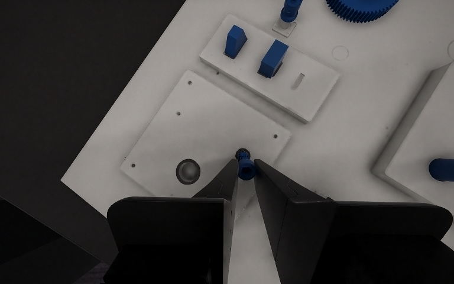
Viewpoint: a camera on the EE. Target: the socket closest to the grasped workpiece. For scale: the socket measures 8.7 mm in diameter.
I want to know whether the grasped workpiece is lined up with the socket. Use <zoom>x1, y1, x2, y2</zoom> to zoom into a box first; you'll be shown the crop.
<zoom>190, 100, 290, 200</zoom>
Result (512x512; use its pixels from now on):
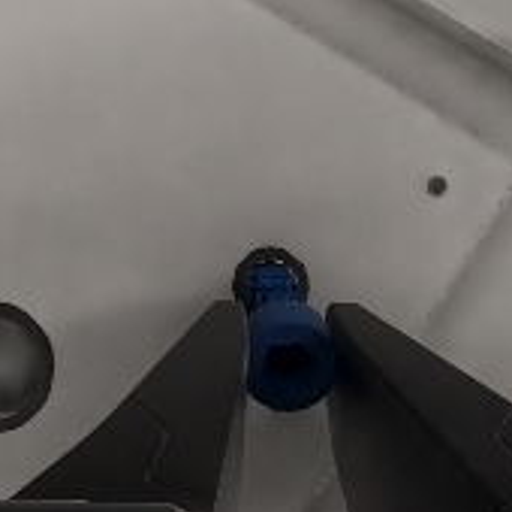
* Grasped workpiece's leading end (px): (271, 287)
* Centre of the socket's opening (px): (270, 285)
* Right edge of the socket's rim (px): (297, 285)
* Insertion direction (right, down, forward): [0.08, 0.09, 0.99]
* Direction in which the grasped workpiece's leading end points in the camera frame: [0.02, -0.27, 0.96]
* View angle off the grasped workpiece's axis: 21 degrees
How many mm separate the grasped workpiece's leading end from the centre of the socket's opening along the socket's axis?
Unclear when looking along the axis: probably 0 to 9 mm. A side view would settle it.
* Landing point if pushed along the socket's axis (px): (271, 287)
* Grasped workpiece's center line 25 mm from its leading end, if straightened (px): (275, 287)
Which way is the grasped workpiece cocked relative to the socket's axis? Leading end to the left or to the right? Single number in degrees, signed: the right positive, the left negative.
-3
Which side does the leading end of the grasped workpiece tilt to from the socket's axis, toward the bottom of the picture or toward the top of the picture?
Up
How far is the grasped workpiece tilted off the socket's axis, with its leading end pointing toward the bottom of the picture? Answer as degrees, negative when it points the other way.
-21
